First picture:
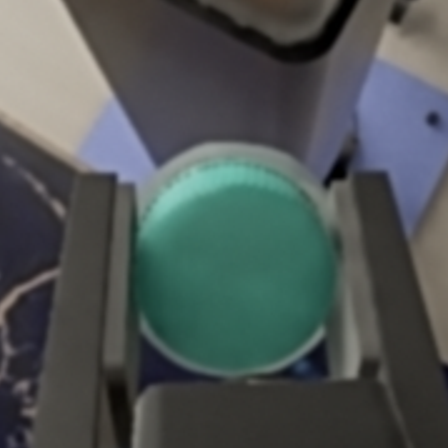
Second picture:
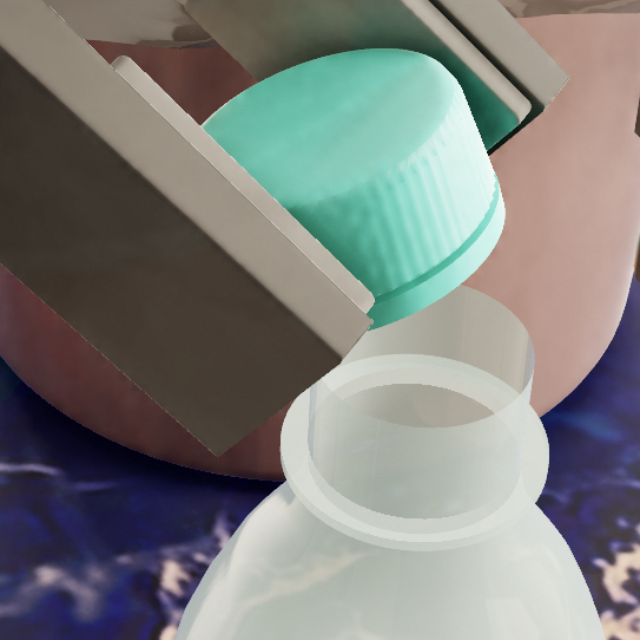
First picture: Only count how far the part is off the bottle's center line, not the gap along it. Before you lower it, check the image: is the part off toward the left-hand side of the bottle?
No
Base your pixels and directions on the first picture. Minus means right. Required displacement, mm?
2.7 mm
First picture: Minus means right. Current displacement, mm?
-2.7 mm
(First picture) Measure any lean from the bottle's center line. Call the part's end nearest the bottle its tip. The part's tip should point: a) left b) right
b
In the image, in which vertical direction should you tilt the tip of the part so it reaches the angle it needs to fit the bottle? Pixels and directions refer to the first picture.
Down
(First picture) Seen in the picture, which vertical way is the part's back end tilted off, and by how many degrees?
Down, 22°
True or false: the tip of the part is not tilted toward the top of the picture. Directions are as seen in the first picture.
False
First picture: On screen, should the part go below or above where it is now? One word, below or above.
above
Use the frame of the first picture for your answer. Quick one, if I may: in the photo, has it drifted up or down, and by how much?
Down, 7.4 mm
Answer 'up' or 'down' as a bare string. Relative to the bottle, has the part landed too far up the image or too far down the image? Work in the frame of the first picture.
down
